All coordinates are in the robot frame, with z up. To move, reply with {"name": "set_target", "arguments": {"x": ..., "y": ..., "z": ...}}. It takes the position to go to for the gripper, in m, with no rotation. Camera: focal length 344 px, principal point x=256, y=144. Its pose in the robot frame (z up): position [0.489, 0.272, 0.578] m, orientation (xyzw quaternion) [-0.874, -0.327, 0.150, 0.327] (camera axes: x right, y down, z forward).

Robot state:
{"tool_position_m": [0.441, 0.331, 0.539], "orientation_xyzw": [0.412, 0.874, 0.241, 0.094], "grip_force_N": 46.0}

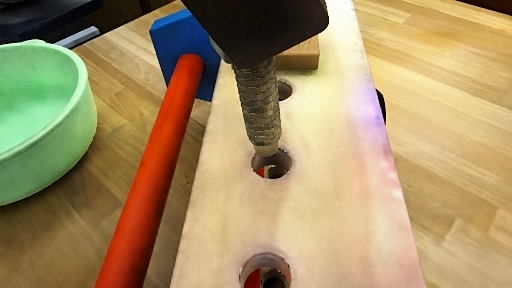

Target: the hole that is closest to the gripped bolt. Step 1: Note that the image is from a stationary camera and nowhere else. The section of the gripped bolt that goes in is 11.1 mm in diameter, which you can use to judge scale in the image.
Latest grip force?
46.0 N
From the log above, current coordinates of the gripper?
[0.441, 0.331, 0.539]
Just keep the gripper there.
{"name": "set_target", "arguments": {"x": 0.441, "y": 0.331, "z": 0.539}}
